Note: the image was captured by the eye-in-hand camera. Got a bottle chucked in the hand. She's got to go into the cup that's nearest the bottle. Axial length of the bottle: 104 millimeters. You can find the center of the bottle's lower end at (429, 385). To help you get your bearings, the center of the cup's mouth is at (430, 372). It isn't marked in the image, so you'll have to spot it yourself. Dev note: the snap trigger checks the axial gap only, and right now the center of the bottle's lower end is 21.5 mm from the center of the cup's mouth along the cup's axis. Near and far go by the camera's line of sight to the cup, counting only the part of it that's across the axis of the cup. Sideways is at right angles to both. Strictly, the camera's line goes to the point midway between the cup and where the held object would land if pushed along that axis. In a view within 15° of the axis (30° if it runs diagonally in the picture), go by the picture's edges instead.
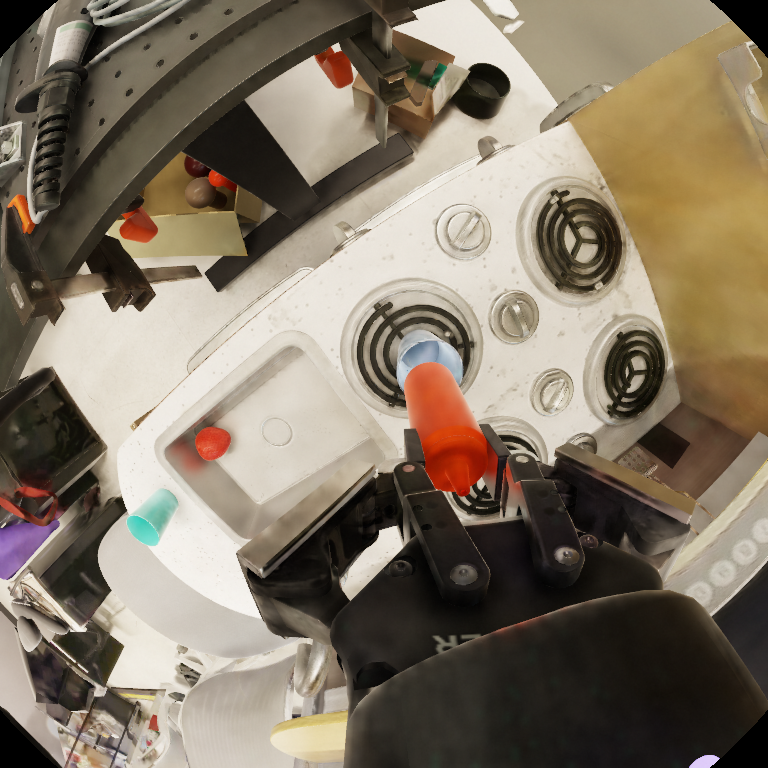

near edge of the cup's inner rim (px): (415, 344)
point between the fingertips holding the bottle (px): (446, 440)
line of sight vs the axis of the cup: 18.8 deg
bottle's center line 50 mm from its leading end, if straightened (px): (444, 415)
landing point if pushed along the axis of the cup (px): (424, 375)
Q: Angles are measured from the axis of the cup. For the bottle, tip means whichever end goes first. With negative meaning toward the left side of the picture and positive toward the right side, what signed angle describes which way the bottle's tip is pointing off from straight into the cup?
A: +3.6°
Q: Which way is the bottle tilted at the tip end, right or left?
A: Right
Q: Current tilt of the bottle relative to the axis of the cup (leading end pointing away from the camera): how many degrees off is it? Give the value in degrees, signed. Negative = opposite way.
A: -4.3
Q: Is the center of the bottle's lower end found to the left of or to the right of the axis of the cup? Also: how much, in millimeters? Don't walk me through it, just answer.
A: left, 4.9 mm
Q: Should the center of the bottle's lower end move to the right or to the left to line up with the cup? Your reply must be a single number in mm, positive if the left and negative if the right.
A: -4.9
